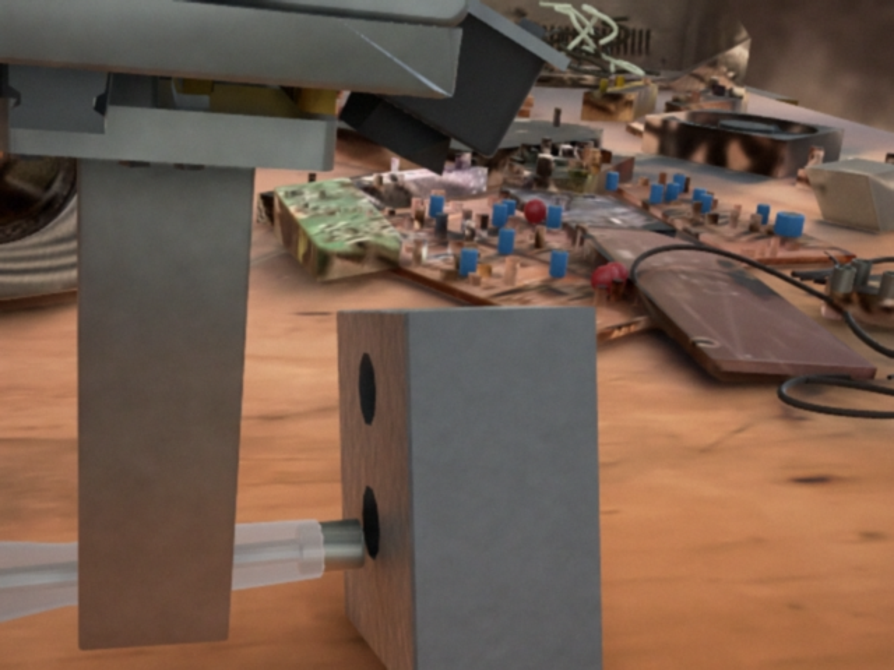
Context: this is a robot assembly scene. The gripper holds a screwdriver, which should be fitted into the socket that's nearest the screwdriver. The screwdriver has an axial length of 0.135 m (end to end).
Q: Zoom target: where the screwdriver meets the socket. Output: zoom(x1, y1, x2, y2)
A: zoom(260, 470, 440, 650)
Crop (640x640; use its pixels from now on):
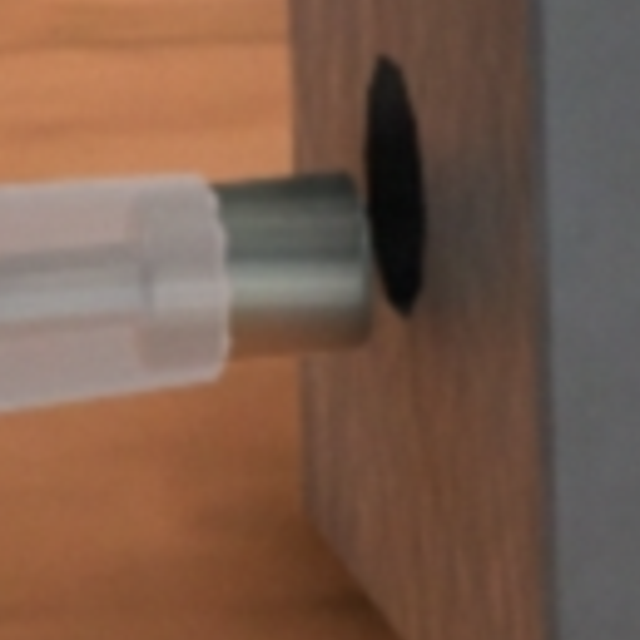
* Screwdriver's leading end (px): [358, 259]
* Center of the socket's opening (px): [393, 185]
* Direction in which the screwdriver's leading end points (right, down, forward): [0.96, -0.05, 0.27]
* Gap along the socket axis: 2.7 mm
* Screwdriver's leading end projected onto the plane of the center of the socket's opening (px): [412, 254]
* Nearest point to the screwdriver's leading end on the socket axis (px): [340, 190]
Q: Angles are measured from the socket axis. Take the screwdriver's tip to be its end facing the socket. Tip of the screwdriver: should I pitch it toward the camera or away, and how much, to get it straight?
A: Away, 2°
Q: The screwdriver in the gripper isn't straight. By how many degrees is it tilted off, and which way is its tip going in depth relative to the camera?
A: 2°, tip toward the camera
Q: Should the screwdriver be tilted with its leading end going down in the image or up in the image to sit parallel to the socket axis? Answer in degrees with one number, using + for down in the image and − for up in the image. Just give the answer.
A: 1
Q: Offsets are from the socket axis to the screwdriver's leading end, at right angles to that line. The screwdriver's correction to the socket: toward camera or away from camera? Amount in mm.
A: Away from camera, 2.9 mm.
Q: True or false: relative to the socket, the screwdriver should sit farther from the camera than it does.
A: True
